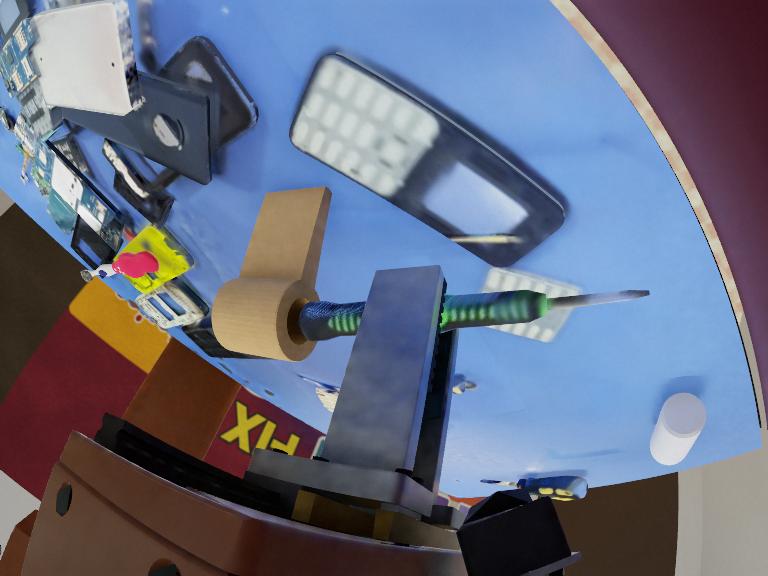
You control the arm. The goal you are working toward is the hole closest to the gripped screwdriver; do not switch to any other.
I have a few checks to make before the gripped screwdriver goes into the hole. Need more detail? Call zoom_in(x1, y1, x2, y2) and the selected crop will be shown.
zoom_in(250, 280, 380, 410)
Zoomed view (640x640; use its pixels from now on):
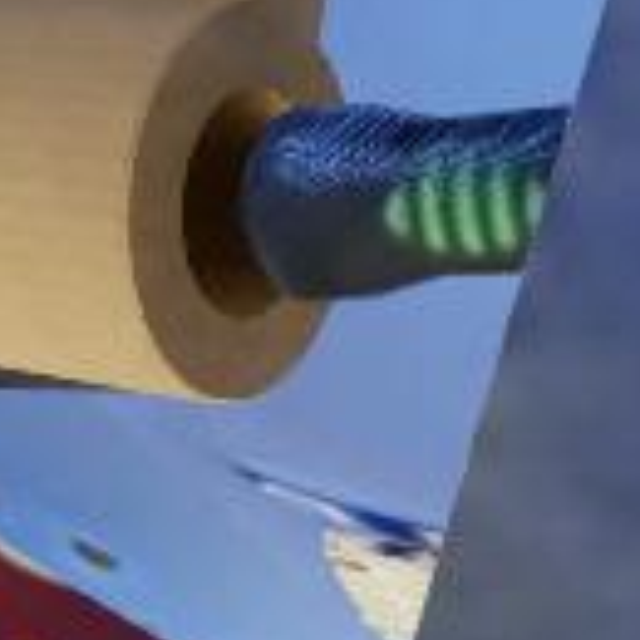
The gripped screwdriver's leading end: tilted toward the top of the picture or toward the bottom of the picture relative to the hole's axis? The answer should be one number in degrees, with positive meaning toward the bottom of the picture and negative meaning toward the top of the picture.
+8
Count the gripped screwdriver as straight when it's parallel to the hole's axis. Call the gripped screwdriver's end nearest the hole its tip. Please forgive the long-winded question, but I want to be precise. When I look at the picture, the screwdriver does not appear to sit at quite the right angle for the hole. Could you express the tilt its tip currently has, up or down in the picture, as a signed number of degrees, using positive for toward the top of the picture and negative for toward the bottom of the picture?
-8°
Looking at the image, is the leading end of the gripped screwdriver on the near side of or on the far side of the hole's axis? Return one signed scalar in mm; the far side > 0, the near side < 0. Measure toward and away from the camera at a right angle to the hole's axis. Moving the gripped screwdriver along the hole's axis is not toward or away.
+0.5
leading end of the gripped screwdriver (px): (276, 206)
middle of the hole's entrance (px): (250, 203)
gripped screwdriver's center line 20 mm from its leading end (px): (491, 193)
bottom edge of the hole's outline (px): (240, 320)
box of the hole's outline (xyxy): [181, 86, 313, 319]
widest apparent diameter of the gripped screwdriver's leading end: 163 px
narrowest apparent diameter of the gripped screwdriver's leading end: 88 px
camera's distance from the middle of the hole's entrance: 15.8 cm
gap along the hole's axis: 2.2 mm
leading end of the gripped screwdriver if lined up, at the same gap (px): (272, 205)
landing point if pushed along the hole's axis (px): (254, 204)
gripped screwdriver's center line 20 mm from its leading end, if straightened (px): (490, 226)
